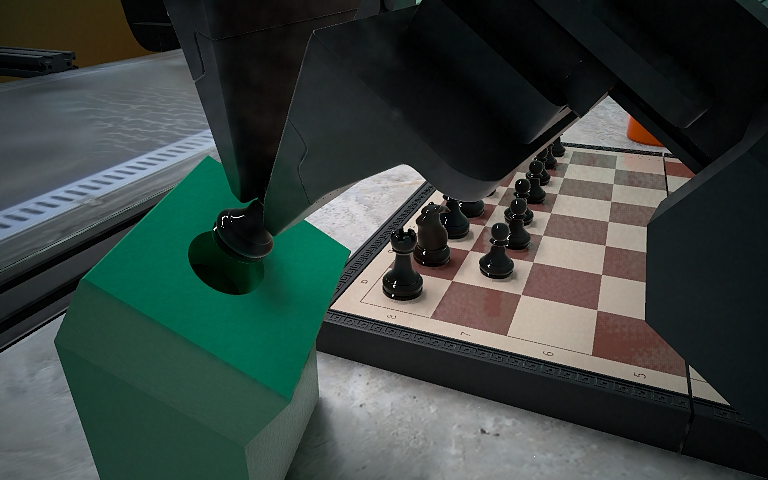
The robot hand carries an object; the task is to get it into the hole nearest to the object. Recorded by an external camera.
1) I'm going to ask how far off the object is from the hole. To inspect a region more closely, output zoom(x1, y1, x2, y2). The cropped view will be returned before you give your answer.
zoom(140, 190, 310, 360)
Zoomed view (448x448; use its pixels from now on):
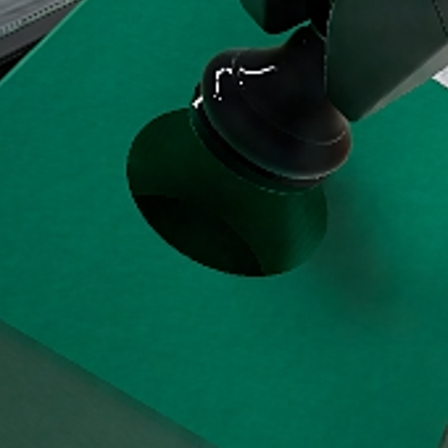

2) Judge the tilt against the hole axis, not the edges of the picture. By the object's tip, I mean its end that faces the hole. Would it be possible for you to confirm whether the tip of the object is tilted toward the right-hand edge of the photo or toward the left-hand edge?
It is tilted toward the left-hand edge.

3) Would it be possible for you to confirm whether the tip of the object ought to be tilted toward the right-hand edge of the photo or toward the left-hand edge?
It ought to be tilted toward the right-hand edge.

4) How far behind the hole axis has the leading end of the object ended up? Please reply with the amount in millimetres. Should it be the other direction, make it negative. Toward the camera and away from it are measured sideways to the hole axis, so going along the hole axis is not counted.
5

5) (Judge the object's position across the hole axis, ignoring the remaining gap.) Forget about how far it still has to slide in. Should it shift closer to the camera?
Yes

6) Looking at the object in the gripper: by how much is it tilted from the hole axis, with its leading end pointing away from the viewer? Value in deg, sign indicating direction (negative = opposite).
-13

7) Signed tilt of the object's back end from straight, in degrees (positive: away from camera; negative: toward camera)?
+13°
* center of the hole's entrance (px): [231, 189]
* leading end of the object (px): [254, 141]
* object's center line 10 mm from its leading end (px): [311, 69]
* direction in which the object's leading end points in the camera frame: [-0.63, 0.69, 0.35]
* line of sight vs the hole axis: 44°
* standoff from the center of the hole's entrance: 2 mm
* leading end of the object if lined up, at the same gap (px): [239, 177]
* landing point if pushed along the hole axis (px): [246, 153]
